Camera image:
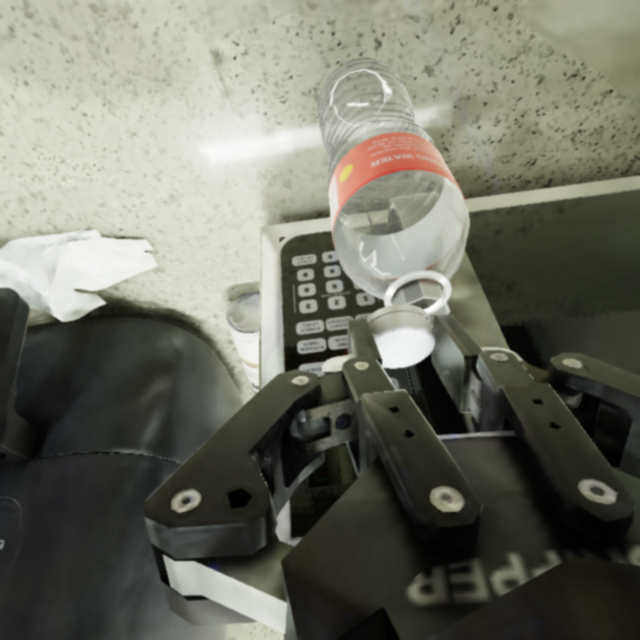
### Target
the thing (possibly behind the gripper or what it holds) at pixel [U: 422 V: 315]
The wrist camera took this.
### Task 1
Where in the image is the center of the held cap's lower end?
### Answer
(395, 326)

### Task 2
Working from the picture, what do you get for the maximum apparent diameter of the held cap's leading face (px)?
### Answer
70

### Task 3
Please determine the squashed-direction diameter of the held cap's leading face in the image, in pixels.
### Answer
43

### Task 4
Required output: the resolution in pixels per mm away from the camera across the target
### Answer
1.5

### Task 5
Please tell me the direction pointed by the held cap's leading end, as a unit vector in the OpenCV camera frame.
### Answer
[-0.06, -0.77, 0.64]

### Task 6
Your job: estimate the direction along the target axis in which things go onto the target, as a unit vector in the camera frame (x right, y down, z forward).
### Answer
[-0.08, -0.77, 0.63]

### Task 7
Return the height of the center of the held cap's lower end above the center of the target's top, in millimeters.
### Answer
4.7

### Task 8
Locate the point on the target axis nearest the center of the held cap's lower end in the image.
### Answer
(425, 323)

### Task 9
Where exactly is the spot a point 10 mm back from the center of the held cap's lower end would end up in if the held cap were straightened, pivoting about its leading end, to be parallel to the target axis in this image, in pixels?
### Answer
(400, 346)

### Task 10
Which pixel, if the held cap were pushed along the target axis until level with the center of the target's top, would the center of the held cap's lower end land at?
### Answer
(393, 317)

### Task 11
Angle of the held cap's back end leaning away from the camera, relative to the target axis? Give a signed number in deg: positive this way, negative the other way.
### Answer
-1

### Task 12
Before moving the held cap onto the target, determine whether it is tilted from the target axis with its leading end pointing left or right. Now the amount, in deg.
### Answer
1° right

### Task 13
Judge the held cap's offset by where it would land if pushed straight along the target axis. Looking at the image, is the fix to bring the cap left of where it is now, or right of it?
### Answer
The fix is to bring it right.
